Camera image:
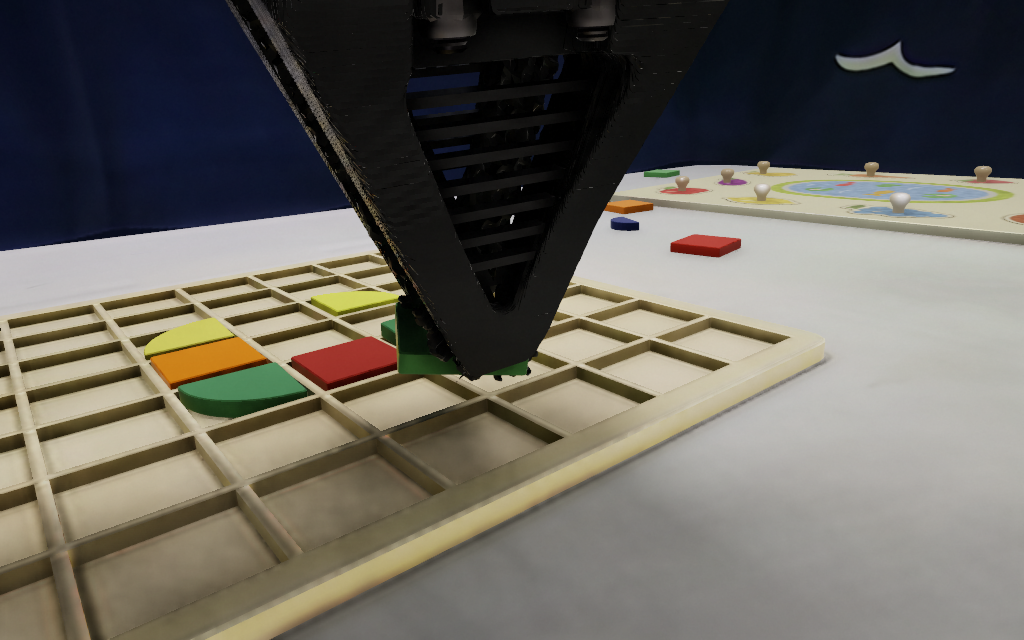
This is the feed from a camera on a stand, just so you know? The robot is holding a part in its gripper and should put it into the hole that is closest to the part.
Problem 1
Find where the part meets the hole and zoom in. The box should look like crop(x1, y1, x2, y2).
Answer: crop(270, 250, 640, 620)
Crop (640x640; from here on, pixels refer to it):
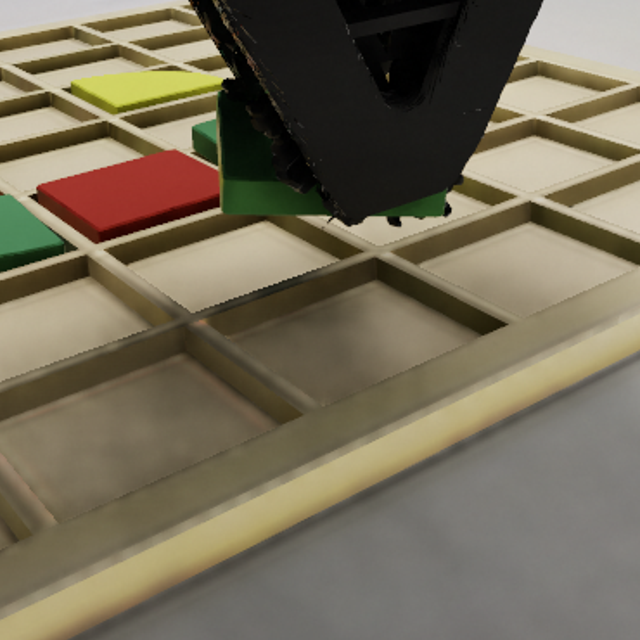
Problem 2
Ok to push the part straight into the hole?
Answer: Not yet. Tilt the part's top 8° left and 6° farther from the camera, pivoting on its bottom. Twist it 28° counterclockwise, as seen from its top. Move the part 0.24 cm right and 0.68 cm closer to the camera. Then guide it straight in.
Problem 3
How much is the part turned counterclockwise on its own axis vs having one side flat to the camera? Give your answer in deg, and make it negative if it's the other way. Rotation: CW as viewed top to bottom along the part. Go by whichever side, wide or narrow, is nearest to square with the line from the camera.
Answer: +8
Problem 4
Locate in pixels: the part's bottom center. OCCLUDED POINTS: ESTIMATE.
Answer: (323, 167)
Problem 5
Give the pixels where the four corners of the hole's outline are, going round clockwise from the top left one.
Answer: (200, 320), (376, 255), (510, 324), (322, 408)
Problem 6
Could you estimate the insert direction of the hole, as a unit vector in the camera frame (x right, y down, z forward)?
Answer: [0.04, 0.95, 0.31]
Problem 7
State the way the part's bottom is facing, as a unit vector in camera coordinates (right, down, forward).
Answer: [-0.11, 0.91, 0.39]
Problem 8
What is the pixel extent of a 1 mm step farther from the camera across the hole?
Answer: 3.8
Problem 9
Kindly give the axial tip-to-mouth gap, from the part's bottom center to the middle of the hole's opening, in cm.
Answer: 1.83
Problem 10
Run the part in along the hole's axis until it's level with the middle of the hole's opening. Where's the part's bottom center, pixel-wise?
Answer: (332, 299)
